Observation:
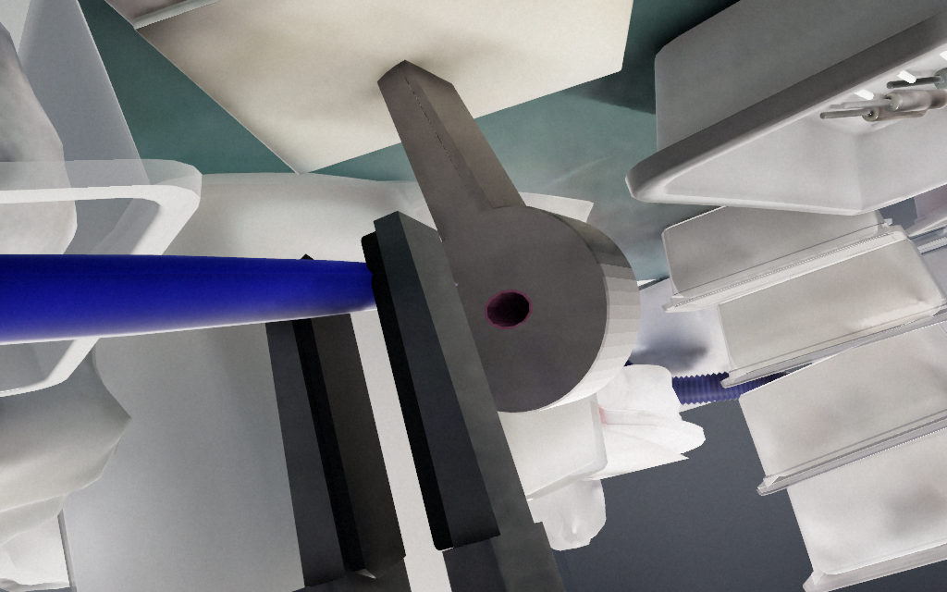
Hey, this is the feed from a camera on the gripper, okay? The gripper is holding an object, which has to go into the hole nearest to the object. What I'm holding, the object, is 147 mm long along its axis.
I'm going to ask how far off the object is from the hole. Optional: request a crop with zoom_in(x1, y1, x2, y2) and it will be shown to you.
zoom_in(410, 220, 560, 370)
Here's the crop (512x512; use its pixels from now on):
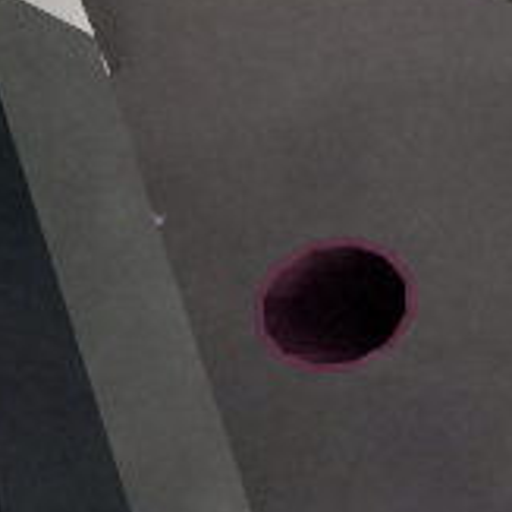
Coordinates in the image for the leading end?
(159, 220)
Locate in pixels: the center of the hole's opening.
(333, 305)
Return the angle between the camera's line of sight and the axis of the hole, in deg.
25 degrees
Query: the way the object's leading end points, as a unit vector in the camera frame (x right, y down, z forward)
[0.33, -0.03, 0.94]
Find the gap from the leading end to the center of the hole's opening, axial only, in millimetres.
25 mm
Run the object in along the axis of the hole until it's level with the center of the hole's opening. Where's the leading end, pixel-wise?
(336, 230)
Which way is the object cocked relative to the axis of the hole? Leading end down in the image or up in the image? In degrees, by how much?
up, 2 degrees
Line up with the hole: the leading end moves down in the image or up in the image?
down
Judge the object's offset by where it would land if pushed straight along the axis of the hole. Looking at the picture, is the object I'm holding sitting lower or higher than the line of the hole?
higher
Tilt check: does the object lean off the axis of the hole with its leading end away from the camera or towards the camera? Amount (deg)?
away, 8 degrees
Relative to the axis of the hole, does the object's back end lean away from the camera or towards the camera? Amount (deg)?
towards, 8 degrees
